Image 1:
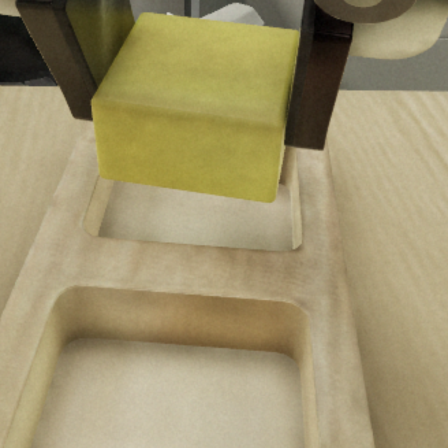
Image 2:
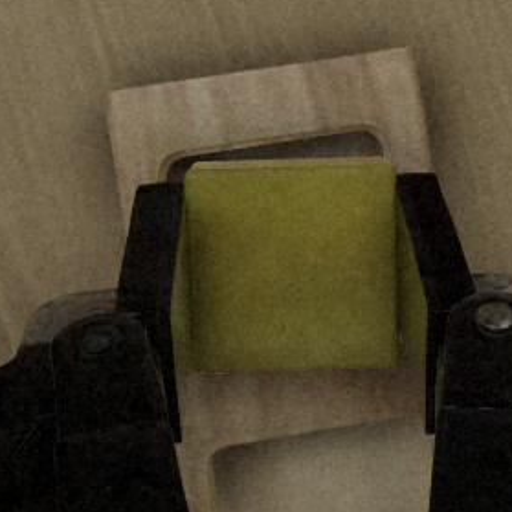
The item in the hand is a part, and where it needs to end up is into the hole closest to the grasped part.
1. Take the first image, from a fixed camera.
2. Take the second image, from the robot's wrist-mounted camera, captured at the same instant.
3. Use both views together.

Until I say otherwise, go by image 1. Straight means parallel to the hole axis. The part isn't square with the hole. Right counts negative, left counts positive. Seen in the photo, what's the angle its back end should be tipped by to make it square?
-2°
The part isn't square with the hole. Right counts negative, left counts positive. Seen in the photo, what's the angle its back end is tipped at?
2°
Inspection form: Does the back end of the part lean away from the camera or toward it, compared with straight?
The back end leans 8° toward the camera.
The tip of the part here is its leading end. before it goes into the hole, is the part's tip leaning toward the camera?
no
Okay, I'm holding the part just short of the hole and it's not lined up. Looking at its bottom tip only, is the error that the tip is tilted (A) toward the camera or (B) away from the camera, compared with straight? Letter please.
B
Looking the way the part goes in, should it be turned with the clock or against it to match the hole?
Against it
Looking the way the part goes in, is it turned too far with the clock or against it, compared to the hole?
With it
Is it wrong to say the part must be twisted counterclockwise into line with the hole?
No
